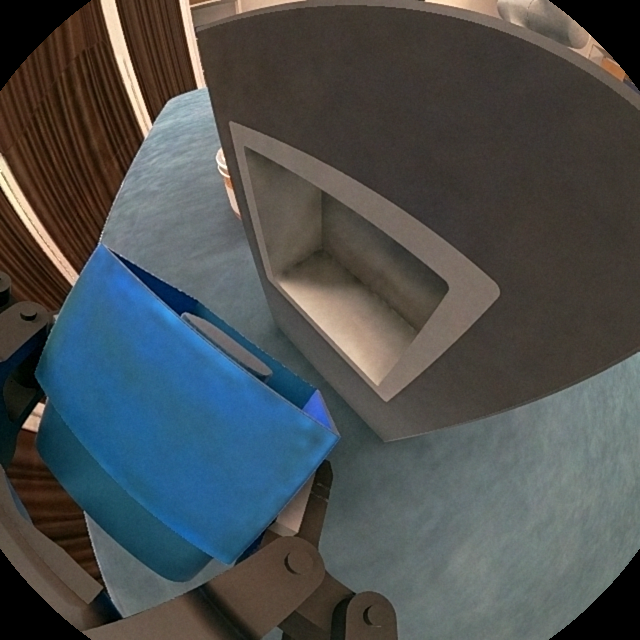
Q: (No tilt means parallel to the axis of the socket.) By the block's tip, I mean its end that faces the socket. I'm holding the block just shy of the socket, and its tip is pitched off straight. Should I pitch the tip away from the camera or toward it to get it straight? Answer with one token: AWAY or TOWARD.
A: AWAY

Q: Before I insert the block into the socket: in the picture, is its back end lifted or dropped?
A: Dropped

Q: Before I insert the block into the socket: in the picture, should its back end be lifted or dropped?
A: Lifted

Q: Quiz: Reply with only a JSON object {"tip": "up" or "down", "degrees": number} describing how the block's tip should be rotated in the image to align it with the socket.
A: {"tip": "down", "degrees": 18}
